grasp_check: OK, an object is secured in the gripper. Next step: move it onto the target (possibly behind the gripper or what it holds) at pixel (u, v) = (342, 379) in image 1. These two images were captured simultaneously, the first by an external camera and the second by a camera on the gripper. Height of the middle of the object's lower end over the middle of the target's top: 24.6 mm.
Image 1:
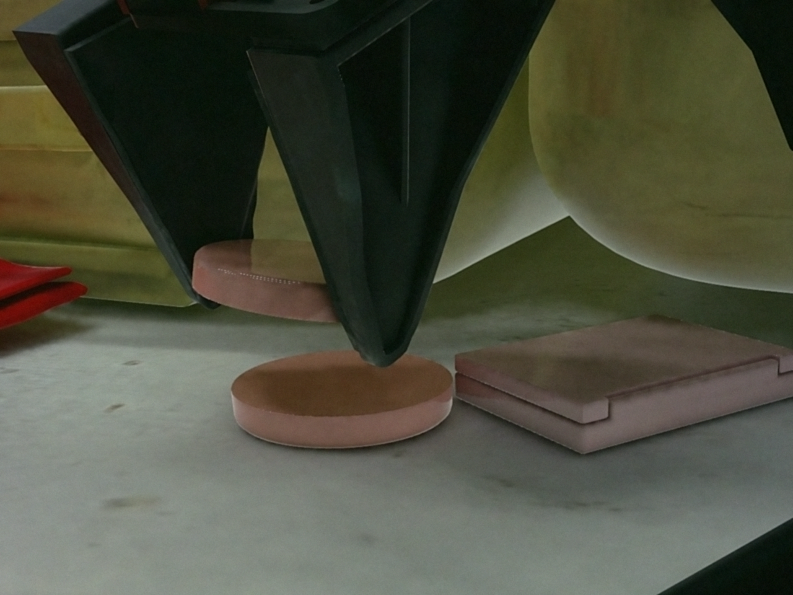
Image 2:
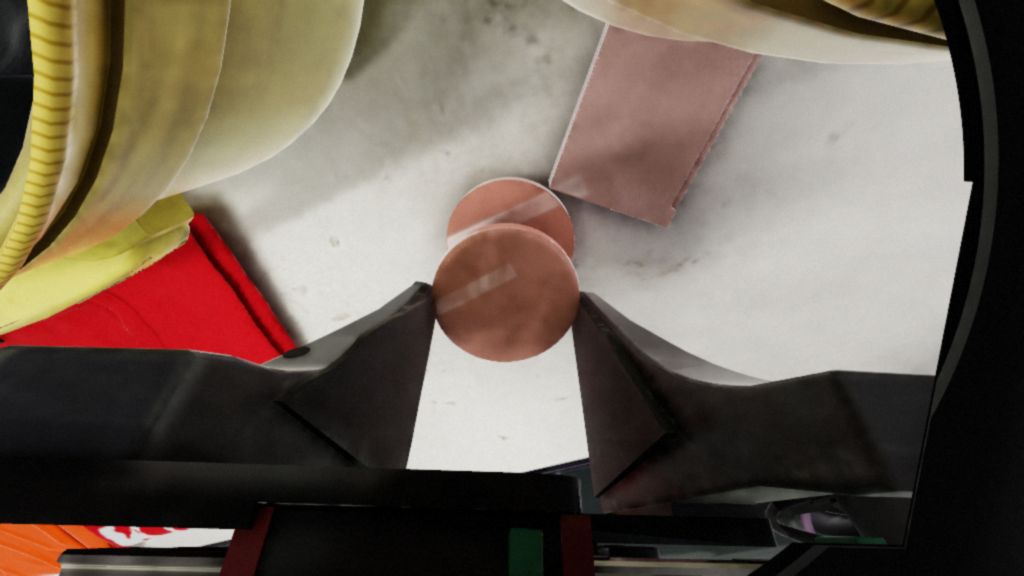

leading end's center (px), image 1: (309, 293)
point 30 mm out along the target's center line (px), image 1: (337, 264)
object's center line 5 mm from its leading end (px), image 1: (311, 273)
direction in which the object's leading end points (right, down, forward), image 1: [-0.11, 0.97, 0.21]
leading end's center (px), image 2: (505, 292)
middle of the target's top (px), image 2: (509, 244)
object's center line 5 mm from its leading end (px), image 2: (506, 298)
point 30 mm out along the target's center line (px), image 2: (504, 276)
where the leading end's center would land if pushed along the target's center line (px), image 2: (509, 265)
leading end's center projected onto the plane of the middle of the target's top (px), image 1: (314, 389)
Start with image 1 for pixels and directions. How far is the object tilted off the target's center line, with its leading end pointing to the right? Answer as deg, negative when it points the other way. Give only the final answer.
-8.1
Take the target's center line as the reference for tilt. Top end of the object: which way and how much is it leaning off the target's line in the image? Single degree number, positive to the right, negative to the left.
8.1°
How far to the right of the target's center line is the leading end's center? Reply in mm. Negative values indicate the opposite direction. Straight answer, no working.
-7.2
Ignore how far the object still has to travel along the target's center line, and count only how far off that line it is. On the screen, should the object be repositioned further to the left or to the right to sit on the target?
It should be repositioned further to the right.
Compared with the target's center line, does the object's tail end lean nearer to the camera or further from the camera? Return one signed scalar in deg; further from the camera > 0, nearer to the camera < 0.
0.3
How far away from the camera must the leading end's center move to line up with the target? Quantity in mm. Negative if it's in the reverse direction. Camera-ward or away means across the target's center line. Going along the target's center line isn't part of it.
7.0
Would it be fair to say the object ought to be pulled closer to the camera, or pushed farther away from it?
pushed
